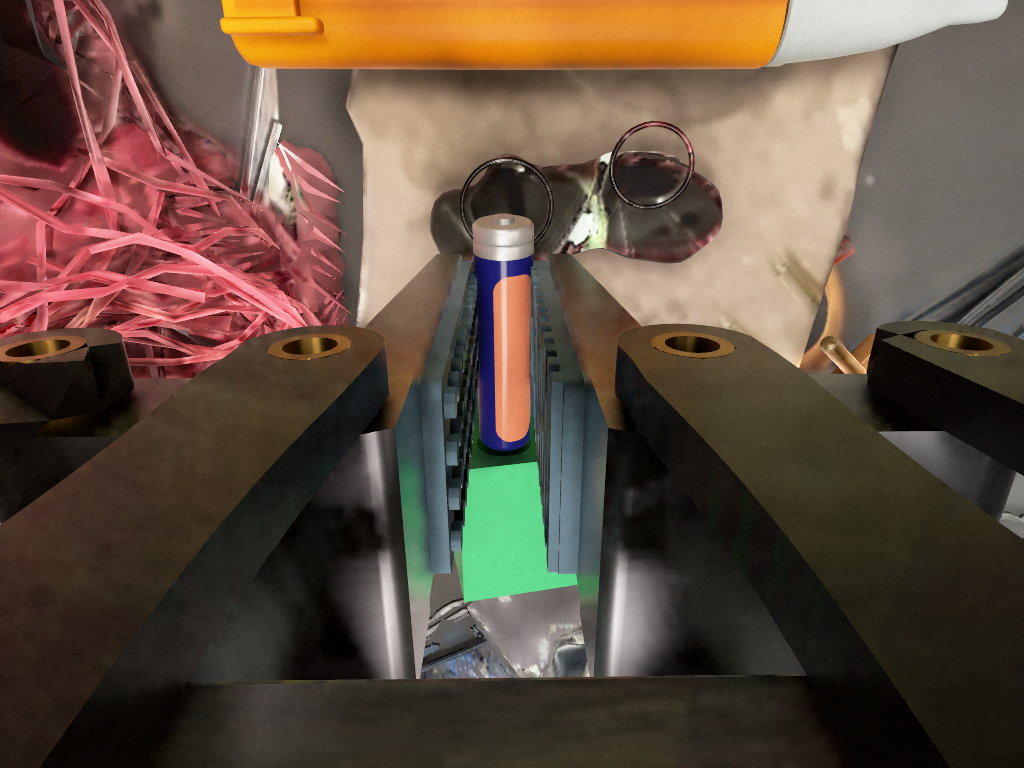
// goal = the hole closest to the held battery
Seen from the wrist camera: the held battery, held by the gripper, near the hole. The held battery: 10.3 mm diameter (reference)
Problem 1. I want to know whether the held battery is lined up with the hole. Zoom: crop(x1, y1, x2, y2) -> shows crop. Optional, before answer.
crop(360, 260, 600, 500)
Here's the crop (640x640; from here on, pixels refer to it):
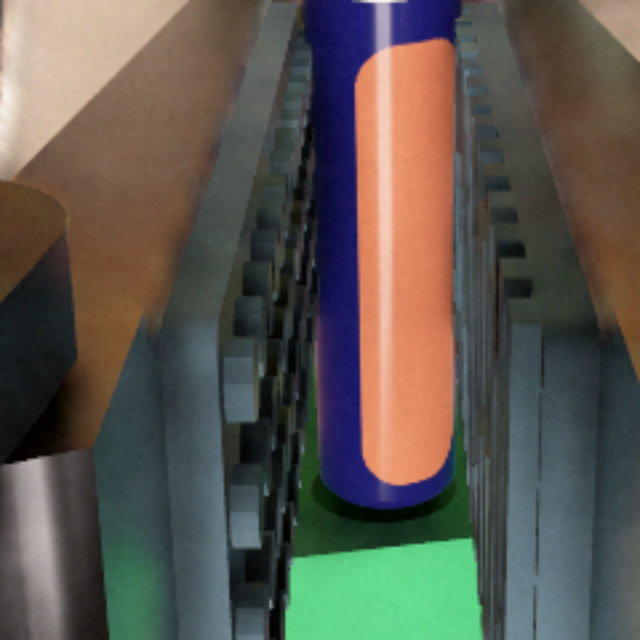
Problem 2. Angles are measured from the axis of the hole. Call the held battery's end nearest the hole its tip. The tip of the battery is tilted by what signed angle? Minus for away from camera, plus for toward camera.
-7.7°
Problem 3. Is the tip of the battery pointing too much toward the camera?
No
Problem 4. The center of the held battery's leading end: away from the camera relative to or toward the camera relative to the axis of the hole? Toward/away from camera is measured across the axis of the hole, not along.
toward
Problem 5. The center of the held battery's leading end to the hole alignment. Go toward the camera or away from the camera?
away
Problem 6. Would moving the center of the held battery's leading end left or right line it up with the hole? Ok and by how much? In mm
left, 0.3 mm
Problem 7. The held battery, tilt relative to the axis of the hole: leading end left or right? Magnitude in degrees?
left, 0.1 degrees
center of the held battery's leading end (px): (387, 472)
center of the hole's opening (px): (383, 487)
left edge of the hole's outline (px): (310, 488)
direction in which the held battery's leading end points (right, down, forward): [0.00, 0.87, 0.50]
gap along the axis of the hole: 2.4 mm
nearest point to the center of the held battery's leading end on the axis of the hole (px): (383, 459)
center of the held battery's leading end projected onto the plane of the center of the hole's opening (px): (387, 501)
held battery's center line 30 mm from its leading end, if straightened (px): (382, 82)
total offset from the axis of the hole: 2.4 mm
